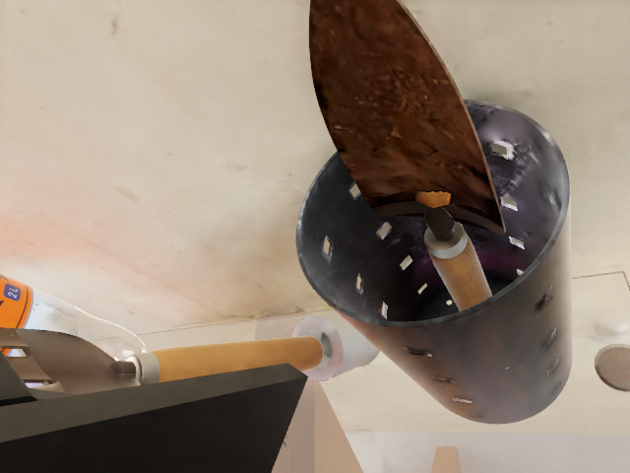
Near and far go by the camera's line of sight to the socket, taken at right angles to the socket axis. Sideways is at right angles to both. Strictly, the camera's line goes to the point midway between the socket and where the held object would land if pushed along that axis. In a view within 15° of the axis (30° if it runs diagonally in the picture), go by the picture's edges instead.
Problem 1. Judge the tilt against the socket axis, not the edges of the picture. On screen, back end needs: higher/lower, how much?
Lower, 6.8°
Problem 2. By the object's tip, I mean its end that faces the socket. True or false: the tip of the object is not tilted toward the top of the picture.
True
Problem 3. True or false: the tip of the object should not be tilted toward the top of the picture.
False
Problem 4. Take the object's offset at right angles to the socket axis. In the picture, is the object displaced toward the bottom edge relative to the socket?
Yes
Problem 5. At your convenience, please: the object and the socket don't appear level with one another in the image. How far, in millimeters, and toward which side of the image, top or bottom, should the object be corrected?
Toward the top, 2.0 mm
